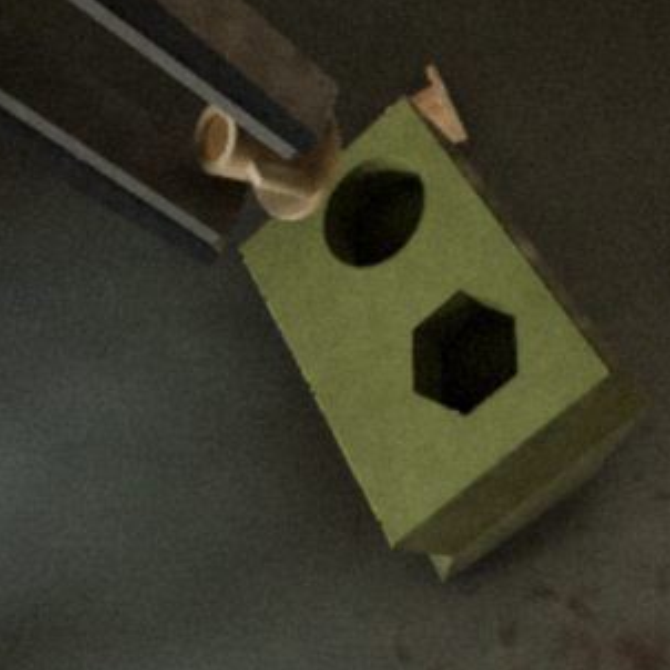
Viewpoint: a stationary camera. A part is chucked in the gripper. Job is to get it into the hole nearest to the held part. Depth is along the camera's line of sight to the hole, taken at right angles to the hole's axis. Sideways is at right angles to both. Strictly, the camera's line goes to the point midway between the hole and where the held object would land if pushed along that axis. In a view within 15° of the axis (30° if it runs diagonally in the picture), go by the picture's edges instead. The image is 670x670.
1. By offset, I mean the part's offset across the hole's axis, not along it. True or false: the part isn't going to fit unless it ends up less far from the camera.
True
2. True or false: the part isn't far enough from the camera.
False
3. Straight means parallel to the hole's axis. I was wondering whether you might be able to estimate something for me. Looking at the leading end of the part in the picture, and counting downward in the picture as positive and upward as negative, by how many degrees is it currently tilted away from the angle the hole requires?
-18°
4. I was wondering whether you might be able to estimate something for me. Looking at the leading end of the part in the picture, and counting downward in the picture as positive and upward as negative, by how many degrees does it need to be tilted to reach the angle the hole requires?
+18°
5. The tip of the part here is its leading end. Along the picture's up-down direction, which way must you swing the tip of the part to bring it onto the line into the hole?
Downward
